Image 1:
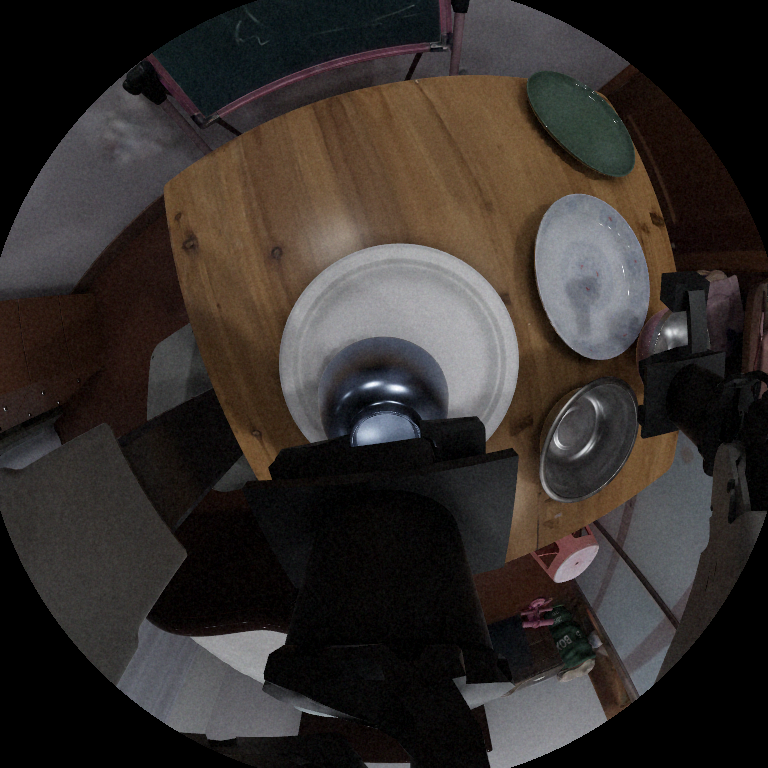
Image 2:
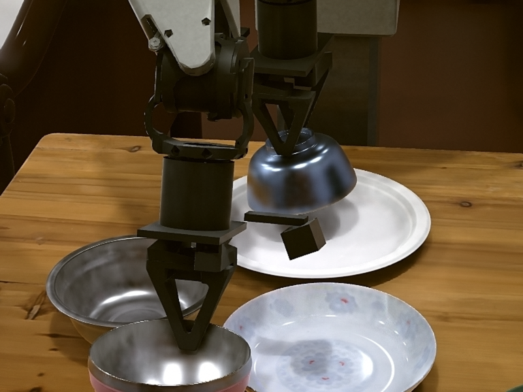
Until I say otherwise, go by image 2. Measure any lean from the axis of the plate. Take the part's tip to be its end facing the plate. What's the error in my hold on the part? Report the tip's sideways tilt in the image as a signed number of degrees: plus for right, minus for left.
12°

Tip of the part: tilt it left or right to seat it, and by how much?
Left by 12°

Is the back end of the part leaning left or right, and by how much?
Left, 12°

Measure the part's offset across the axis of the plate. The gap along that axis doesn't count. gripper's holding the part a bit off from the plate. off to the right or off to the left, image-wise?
to the left

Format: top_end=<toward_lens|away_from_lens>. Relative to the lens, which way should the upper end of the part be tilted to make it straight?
top_end=toward_lens

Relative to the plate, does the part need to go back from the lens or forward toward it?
Forward toward the lens, 25 mm.

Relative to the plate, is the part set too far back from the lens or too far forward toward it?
Too far back from the lens, 25 mm.
